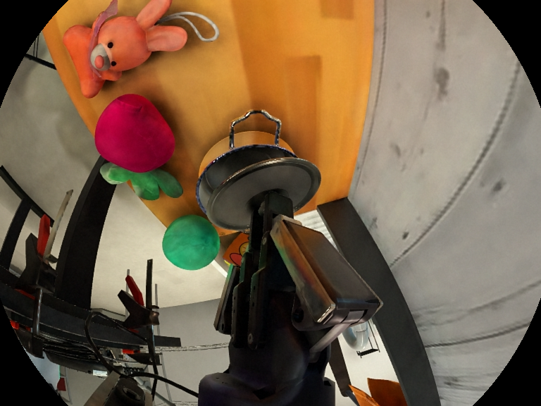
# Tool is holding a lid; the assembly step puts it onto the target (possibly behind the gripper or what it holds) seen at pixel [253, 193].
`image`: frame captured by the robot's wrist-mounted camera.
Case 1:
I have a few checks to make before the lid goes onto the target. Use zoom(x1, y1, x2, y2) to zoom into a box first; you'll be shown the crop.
zoom(140, 60, 370, 290)
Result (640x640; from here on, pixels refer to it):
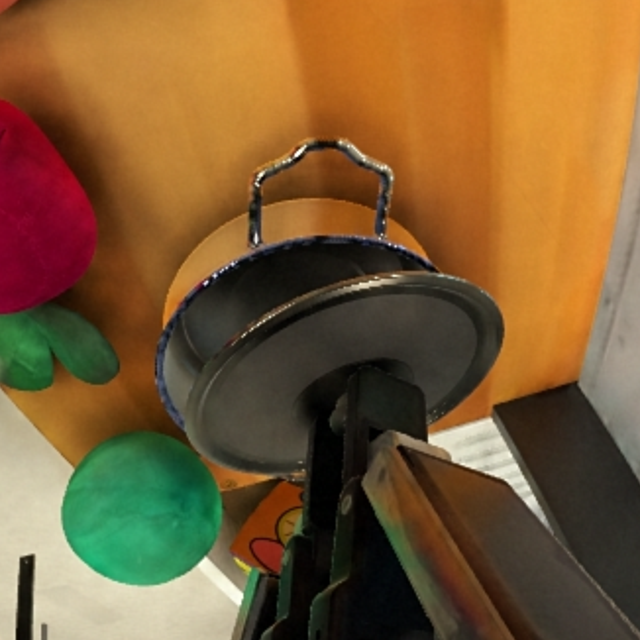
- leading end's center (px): (349,388)
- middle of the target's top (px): (315,371)
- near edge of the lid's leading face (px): (327,280)
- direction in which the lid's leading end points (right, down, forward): [-0.33, -0.82, 0.46]
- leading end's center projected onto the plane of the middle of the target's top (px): (341,360)
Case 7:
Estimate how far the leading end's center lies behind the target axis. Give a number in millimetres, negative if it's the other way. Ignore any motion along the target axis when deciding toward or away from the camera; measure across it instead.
-1.5
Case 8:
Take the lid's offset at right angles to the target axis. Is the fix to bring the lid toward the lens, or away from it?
Away from the lens, 1.5 mm.
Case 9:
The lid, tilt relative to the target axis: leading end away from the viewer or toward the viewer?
toward
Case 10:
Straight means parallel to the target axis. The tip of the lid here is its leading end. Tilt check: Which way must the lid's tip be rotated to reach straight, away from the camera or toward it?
The tip must be rotated 10° away from the camera.
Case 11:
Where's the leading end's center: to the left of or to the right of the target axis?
right
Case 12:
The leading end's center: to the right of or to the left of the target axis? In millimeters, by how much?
right, 8.5 mm
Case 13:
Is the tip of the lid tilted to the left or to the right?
The tip is tilted to the left.
